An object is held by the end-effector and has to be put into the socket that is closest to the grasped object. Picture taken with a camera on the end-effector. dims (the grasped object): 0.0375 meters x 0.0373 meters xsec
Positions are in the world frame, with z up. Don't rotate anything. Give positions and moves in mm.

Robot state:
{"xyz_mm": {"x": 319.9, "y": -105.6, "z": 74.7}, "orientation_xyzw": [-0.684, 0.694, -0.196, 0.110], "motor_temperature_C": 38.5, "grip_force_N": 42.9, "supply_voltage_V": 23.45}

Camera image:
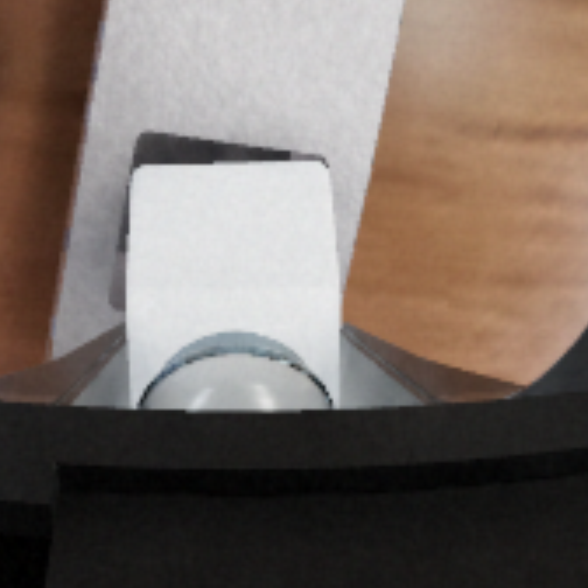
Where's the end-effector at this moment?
{"x": 319.9, "y": -105.6, "z": 74.7}

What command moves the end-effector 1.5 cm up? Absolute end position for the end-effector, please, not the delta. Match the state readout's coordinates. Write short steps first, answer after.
Now at {"x": 319.9, "y": -105.6, "z": 74.7}
Move by {"x": 0.0, "y": 0.0, "z": 15.0}
x: 319.9 + 0.0 = 319.9
y: -105.6 + 0.0 = -105.6
z: 74.7 + 15.0 = 89.7
Final answer: {"x": 319.9, "y": -105.6, "z": 89.7}
